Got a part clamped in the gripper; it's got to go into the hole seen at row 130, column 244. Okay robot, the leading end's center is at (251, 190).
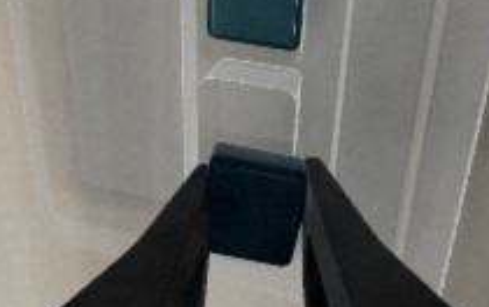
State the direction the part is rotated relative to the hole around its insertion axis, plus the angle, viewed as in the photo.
clockwise, 8°
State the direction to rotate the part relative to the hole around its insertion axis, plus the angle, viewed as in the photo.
counterclockwise, 8°
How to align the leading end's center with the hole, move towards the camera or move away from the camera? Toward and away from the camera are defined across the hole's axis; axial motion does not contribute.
Towards
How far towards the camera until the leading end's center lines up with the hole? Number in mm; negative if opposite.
8
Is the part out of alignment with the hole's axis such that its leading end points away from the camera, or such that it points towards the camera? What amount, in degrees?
17° away
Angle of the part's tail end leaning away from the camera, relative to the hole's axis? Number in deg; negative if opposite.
-17
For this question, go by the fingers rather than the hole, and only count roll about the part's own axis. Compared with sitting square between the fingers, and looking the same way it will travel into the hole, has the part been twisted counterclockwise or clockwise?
clockwise
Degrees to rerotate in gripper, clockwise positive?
-10°
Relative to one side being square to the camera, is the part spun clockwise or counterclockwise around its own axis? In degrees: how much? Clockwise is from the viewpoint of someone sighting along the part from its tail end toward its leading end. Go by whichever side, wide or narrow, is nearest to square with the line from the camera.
11° clockwise
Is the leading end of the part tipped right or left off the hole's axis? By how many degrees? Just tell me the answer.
9° left
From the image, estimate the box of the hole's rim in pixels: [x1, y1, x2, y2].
[196, 76, 298, 182]
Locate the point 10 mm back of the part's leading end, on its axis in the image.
(251, 216)
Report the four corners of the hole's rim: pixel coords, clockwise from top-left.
(196, 76), (298, 93), (291, 182), (196, 163)
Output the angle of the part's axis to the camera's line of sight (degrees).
28
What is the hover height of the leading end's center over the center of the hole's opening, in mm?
7
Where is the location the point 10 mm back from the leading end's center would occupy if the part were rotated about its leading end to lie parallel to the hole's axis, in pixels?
(238, 225)
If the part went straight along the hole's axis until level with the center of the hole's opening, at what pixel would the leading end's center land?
(259, 168)
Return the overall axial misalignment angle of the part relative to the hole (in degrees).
19
